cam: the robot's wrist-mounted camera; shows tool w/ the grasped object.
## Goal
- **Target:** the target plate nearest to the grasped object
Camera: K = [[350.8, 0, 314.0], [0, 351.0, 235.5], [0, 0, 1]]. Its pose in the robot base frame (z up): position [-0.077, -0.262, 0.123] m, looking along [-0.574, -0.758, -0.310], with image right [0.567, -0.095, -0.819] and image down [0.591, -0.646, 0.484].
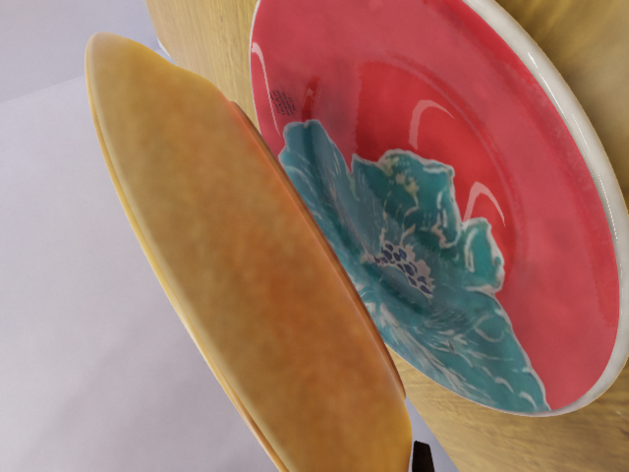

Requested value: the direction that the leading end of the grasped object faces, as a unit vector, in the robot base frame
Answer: [0.15, 0.18, -0.97]
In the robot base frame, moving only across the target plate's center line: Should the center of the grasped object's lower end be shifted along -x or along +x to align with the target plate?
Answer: -x
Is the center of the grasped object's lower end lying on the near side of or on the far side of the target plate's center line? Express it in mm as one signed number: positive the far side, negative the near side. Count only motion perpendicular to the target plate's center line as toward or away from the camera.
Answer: -10.2
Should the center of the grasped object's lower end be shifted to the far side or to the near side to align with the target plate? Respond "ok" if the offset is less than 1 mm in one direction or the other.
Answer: far side
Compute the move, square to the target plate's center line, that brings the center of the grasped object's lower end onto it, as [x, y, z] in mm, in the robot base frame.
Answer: [-6.2, -8.1, 0.0]
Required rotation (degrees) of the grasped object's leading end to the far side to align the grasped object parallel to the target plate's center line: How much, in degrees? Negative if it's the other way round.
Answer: 13.3
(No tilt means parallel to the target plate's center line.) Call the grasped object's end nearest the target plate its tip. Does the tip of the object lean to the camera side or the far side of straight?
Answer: It leans to the camera side, by 13.3°.
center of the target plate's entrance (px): [363, 217]
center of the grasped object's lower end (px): [314, 248]
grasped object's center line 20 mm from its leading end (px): [275, 271]
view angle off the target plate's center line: 63.6 degrees
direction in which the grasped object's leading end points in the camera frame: [0.86, -0.50, 0.08]
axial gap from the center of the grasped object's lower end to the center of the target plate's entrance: 33.1 mm
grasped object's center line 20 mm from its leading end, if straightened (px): [276, 271]
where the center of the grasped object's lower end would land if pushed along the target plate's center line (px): [372, 213]
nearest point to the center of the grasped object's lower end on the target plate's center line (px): [308, 251]
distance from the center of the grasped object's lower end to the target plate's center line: 10.2 mm
